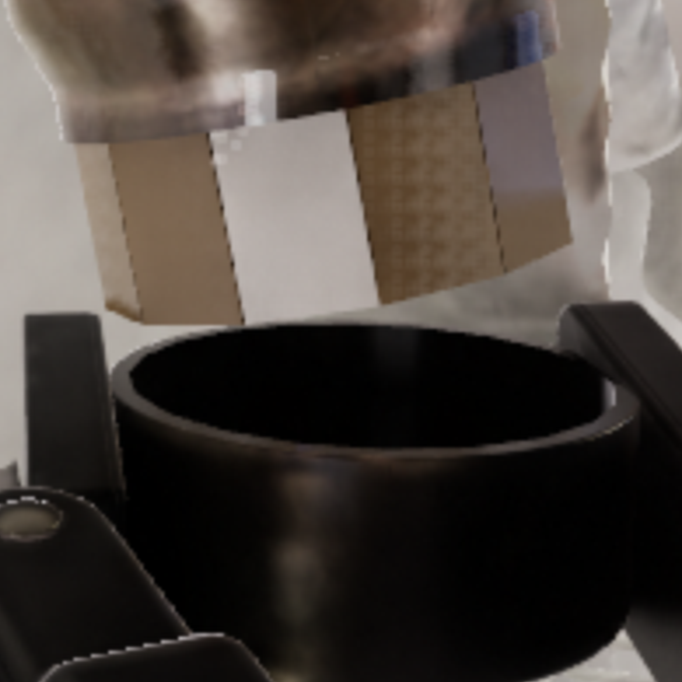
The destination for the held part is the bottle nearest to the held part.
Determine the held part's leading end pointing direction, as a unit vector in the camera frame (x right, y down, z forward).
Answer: [-0.01, -0.99, -0.15]

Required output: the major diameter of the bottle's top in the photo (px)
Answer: 467

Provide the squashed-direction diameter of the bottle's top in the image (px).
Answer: 80

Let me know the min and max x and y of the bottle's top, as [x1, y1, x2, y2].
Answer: [112, 215, 574, 326]

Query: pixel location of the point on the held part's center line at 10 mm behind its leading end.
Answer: (365, 492)

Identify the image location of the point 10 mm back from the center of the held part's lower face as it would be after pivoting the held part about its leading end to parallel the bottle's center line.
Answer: (388, 492)

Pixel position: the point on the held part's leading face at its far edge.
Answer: (357, 318)

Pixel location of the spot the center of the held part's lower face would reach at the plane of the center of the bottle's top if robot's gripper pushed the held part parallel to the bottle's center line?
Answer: (345, 260)

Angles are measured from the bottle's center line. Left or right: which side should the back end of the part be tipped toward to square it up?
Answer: Right

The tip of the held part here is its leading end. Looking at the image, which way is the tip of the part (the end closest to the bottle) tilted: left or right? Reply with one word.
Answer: right

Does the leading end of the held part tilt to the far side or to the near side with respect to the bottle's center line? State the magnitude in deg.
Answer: 2° to the near side

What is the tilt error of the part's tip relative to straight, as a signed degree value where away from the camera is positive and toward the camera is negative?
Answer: -2°

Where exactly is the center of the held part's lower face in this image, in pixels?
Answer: (367, 378)

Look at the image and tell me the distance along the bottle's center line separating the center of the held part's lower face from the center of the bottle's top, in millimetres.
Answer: 10.2

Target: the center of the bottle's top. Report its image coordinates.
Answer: (338, 266)

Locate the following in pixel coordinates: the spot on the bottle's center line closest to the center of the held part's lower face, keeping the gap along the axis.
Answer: (360, 386)

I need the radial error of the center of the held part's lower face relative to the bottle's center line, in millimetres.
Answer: 2.7
